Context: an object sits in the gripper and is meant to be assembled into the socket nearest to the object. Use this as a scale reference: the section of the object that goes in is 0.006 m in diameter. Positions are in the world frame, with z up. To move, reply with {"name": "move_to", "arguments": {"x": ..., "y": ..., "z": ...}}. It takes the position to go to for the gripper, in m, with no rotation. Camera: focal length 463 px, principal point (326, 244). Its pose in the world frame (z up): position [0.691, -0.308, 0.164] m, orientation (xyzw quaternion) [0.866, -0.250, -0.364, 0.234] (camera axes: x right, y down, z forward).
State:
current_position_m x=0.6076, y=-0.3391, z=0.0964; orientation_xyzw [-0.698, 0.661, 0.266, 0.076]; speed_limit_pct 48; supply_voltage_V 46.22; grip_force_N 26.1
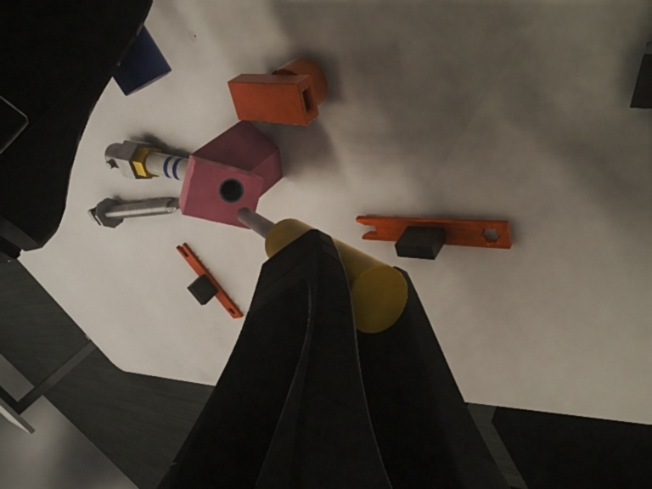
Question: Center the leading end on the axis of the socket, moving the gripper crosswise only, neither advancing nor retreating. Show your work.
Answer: Now at x=0.6076, y=-0.3391, z=0.0964
Move by x=0.0027, y=0.0068, z=-0.0017
x: 0.6076 + 0.0027 = 0.6103
y: -0.3391 + 0.0068 = -0.3323
z: 0.0964 - 0.0017 = 0.0947
Answer: {"name": "move_to", "arguments": {"x": 0.6103, "y": -0.3323, "z": 0.0947}}

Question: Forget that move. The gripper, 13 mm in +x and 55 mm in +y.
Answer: {"name": "move_to", "arguments": {"x": 0.6206, "y": -0.2841, "z": 0.0964}}
